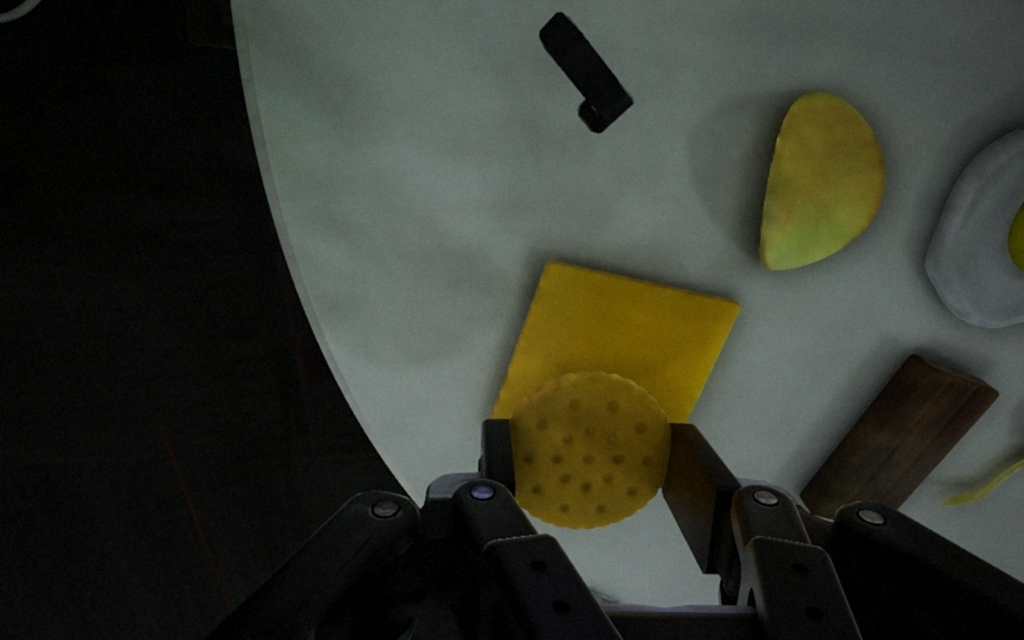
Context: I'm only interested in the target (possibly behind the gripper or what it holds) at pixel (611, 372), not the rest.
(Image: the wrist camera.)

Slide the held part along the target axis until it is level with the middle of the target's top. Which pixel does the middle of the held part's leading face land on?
x=566, y=385

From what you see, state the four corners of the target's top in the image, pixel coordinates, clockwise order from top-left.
x=542, y=258, x=745, y=304, x=667, y=464, x=486, y=435

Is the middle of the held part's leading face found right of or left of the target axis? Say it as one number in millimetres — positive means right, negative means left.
-14.8

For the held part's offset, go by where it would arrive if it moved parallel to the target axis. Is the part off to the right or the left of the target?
It's off to the left.

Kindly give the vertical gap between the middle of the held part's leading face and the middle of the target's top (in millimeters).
31.1 mm

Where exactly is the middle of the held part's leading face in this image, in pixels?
x=584, y=449

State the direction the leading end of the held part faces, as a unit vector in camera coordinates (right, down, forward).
[-0.04, -0.35, 0.94]

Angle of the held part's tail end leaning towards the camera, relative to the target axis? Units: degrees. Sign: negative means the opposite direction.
8

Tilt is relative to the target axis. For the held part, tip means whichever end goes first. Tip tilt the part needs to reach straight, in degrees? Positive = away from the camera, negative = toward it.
-8°

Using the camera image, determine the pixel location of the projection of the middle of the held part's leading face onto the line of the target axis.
x=637, y=434

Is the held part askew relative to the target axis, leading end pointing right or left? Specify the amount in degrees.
0°
